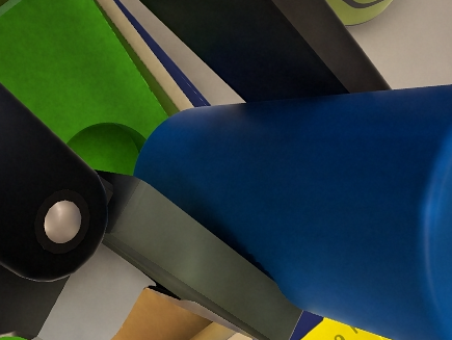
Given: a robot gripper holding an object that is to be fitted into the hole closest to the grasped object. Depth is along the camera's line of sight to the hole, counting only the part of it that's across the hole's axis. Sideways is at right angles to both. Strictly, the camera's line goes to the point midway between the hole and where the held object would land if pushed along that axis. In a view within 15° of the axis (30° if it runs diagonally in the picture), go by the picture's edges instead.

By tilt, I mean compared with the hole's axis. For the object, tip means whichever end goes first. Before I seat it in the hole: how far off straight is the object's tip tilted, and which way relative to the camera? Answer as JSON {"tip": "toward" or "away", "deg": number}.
{"tip": "toward", "deg": 2}
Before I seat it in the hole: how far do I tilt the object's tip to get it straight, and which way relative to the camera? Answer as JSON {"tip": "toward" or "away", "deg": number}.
{"tip": "away", "deg": 2}
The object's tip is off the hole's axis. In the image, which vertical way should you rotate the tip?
Up
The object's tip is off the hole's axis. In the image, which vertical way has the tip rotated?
Down
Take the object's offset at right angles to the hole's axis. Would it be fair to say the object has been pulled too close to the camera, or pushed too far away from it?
pulled
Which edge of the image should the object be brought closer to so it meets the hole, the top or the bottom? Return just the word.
bottom
